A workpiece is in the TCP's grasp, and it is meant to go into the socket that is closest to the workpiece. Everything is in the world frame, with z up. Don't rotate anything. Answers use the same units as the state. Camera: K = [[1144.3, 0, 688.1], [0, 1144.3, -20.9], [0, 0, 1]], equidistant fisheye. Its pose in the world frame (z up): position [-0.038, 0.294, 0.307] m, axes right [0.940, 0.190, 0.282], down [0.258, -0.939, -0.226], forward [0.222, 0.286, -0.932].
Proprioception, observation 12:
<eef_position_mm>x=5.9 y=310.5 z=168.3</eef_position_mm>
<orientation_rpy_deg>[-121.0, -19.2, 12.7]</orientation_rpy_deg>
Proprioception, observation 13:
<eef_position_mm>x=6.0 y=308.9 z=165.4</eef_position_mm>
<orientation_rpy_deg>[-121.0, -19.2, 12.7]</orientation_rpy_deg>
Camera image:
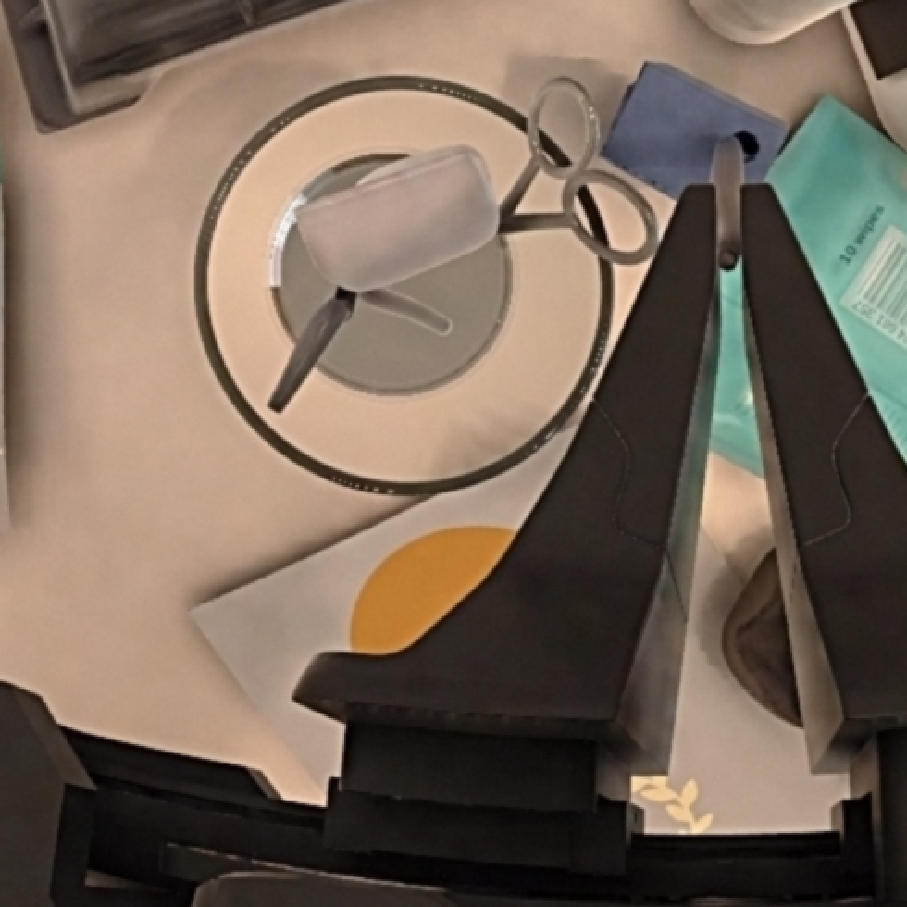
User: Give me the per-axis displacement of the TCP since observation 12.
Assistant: x=0.1 y=-1.6 z=-2.9
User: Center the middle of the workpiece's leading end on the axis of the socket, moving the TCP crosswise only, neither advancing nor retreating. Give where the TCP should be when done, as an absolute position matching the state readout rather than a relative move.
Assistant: x=8.7 y=309.3 z=166.5
